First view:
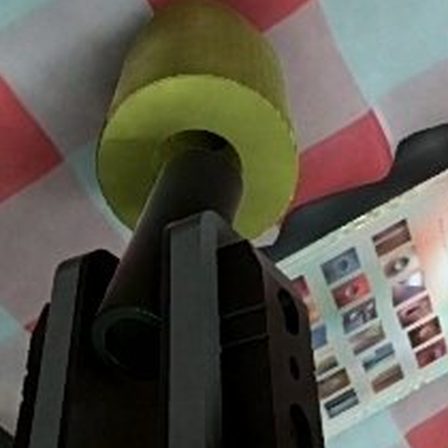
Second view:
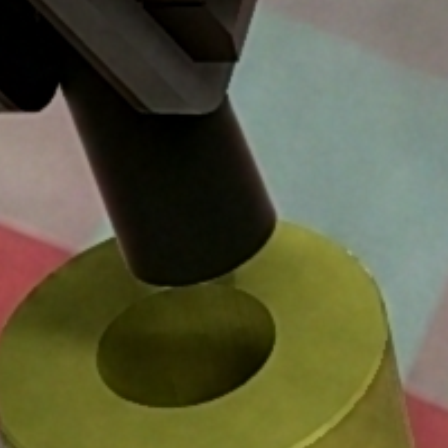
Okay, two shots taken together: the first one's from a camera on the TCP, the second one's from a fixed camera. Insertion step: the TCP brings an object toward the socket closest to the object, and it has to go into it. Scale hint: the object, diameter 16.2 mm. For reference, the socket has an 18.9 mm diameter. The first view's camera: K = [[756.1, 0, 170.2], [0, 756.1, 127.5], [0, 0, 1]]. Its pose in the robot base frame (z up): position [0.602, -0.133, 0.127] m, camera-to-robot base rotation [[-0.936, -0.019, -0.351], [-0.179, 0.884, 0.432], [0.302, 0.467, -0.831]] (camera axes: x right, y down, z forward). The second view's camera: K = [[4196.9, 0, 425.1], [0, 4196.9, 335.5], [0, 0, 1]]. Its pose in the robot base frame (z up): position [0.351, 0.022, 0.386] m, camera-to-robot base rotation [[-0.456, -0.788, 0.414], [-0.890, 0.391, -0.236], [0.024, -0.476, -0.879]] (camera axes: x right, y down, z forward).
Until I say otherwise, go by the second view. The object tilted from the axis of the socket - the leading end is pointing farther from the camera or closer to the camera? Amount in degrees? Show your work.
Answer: Leading end at [202, 241]
10 mm back along its center line: [171, 161]
If it were straight, that would be at [184, 166]
The difference has a component of 9.0 px farther from the camera
At about 6.2 px/mm, that's 9.0 / 6.2 = 1.5 mm
Its back end leans asin(1.5 / 10) = 9° that way, so its leading end points closer to the camera
Answer: closer, 9°
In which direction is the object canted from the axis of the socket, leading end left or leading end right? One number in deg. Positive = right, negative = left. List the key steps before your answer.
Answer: Leading end at [202, 241]
10 mm back along its center line: [171, 161]
If it were straight, that would be at [184, 166]
The difference has a component of 11.5 px left
At about 9.98 px/mm, that's 11.5 / 9.98 = 1.2 mm
Its back end leans asin(1.2 / 10) = 7° that way, so its leading end points right
Answer: 7
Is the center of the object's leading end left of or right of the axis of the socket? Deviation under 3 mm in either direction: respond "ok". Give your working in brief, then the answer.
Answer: Leading end at [202, 241], socket at [185, 345]
Gap along the axis ≈ 12.8 mm
Pushed straight in, it lands at [224, 333]
Its miss has a component of 40.8 px right
Scale that way ≈ 9.65 px/mm
Offset = 40.8 / 9.65 = 4.2 mm
Answer: right
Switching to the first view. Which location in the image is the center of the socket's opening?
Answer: [196, 170]
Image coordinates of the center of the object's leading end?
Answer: [201, 184]
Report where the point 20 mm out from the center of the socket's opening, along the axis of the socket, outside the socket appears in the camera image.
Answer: [192, 222]
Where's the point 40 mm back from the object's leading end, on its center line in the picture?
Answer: [143, 328]
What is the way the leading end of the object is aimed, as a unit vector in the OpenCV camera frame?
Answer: [0.25, -0.45, 0.86]
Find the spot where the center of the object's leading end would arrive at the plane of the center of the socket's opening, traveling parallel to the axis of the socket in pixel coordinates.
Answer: [203, 153]
